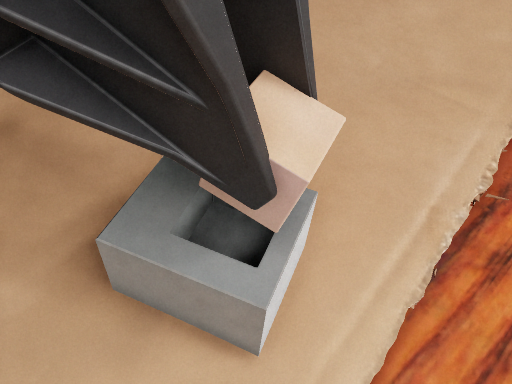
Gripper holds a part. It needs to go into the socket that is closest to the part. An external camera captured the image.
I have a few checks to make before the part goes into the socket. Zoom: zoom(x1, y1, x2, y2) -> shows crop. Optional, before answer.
zoom(100, 130, 350, 380)
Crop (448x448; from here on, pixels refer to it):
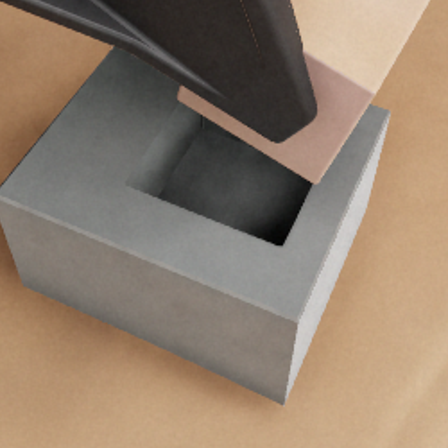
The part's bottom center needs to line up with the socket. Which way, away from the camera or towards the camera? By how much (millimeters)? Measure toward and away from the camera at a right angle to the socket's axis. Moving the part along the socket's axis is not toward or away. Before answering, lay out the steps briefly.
Bottom at [282, 88], socket at [237, 151]
Gap along the axis ≈ 6.4 mm
Pushed straight in, it lands at [280, 111]
Its miss has a component of 43.5 px away from the camera
Scale that way ≈ 4.15 px/mm
Offset = 43.5 / 4.15 = 10.5 mm
Answer: Towards, 10.5 mm
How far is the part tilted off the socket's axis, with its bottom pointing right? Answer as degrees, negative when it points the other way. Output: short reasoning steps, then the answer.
Bottom at [282, 88]
20 mm back along its center line: [314, 20]
If it were straight, that would be at [290, 6]
The difference has a component of 25.1 px right
At about 6.09 px/mm, that's 25.1 / 6.09 = 4.1 mm
Its top leans asin(4.1 / 20) = 12° that way, so its bottom points left
Answer: -12
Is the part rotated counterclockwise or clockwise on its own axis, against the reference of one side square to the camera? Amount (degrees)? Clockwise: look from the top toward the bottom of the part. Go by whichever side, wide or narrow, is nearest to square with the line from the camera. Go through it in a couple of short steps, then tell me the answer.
Across its bottom, its midline runs from [216, 48] to [349, 129]
Square to the camera, that would run from [211, 54] to [353, 122]
So it's rolled about 7° clockwise
Answer: Clockwise, 7°
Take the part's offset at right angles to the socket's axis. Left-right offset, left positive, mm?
-7.3 mm
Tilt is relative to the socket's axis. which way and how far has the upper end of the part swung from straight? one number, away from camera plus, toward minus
-7°
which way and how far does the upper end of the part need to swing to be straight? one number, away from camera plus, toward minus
+7°
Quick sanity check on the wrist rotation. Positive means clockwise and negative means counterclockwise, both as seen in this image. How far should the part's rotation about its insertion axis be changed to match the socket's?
-4°
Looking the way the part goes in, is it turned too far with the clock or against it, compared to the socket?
With it
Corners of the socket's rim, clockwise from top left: [200, 71], [343, 121], [282, 247], [123, 184]
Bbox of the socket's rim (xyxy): [123, 71, 343, 247]
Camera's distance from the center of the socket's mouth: 14.6 cm
